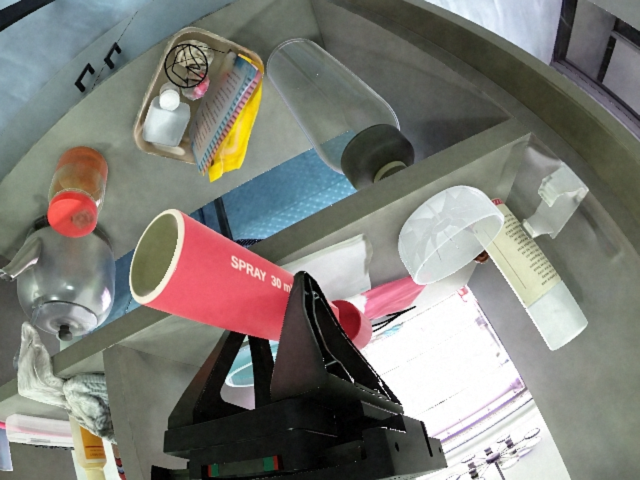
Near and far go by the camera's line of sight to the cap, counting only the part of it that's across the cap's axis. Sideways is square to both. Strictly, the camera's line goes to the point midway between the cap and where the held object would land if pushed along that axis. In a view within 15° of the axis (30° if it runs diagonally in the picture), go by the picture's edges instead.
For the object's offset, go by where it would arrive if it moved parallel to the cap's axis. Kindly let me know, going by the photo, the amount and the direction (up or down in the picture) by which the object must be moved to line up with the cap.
Up, 4.3 mm
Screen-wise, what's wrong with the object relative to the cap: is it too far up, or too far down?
It's too far down on the screen.
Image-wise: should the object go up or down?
Up
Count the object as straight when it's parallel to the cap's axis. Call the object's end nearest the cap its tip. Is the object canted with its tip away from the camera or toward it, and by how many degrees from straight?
Tip toward the camera, 6°
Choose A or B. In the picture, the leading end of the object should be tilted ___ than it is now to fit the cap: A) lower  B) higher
A
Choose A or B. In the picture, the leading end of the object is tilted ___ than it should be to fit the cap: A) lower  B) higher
B
